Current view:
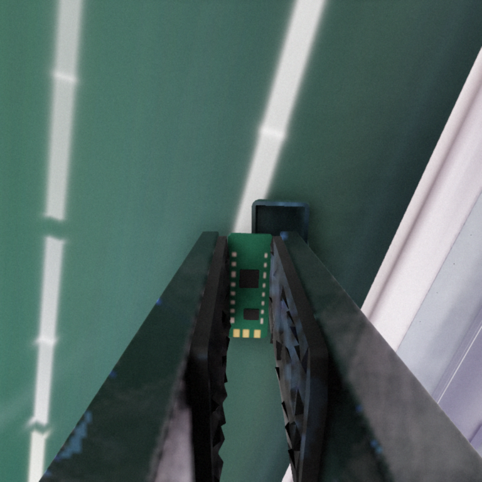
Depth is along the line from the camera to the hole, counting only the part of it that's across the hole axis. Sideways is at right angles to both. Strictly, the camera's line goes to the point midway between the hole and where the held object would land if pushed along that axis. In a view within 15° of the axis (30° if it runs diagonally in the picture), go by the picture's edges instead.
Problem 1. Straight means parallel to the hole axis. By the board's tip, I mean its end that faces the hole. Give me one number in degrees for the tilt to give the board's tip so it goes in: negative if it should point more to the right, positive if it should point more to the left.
-13°
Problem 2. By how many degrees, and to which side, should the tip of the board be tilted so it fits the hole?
13° to the right
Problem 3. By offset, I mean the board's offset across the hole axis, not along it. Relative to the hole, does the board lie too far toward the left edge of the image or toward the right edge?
It lies too far toward the left edge.
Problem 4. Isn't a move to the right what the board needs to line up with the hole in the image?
Yes
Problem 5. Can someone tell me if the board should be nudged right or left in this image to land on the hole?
It should be nudged right.
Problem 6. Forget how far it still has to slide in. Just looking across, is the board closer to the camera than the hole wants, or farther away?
farther away
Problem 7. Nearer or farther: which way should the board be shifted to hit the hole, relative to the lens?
Nearer
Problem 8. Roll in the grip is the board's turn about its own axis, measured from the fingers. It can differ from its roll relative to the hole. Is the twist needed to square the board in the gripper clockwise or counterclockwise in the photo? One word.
counterclockwise
